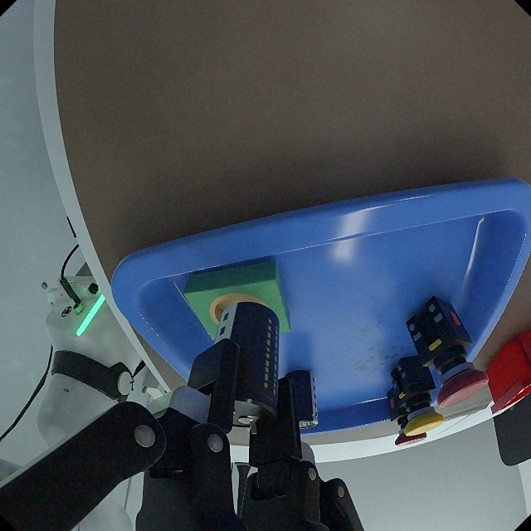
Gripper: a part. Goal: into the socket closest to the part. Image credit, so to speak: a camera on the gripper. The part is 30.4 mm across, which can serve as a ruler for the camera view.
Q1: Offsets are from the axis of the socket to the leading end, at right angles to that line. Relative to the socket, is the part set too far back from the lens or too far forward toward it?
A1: Too far forward toward the lens, 16.4 mm.

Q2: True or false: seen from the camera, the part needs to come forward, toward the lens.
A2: False

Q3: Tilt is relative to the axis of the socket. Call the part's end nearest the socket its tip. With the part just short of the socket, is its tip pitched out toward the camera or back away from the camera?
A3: Back away from the camera

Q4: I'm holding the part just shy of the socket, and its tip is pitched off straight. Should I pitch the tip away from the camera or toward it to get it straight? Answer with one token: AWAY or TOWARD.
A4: TOWARD

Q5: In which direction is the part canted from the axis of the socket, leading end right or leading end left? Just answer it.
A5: right

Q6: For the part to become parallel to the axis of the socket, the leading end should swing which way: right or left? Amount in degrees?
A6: left, 3 deg
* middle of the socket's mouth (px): [239, 315]
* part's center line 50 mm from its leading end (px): [237, 411]
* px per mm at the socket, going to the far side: 1.0
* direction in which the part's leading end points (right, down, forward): [0.06, -0.53, 0.85]

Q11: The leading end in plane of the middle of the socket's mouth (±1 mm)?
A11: no
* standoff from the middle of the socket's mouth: 18.0 mm
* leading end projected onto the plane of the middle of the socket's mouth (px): [252, 297]
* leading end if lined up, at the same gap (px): [236, 339]
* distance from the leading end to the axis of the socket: 17.5 mm
